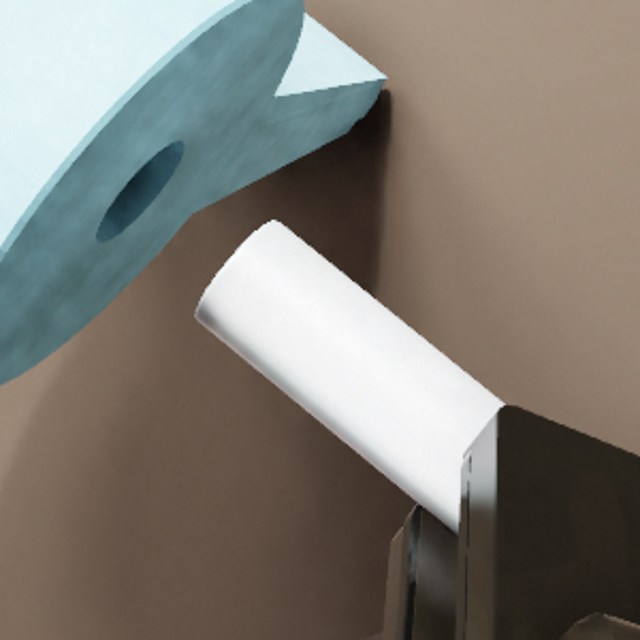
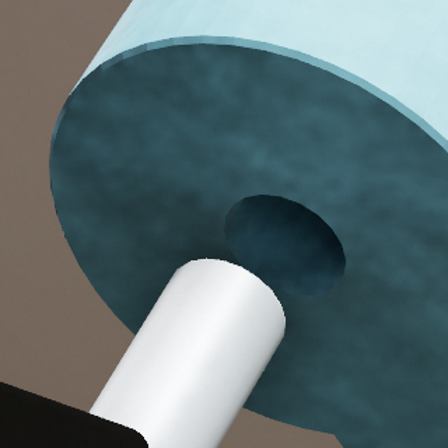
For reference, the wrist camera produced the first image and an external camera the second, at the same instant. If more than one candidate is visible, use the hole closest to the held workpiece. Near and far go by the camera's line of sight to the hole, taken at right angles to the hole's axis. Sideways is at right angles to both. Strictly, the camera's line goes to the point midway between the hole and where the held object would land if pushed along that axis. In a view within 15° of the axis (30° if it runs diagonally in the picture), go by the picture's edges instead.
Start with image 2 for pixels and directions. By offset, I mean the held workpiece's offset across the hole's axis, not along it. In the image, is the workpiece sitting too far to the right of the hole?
No
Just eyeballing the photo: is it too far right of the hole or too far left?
It's too far left.
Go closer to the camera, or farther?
Farther.
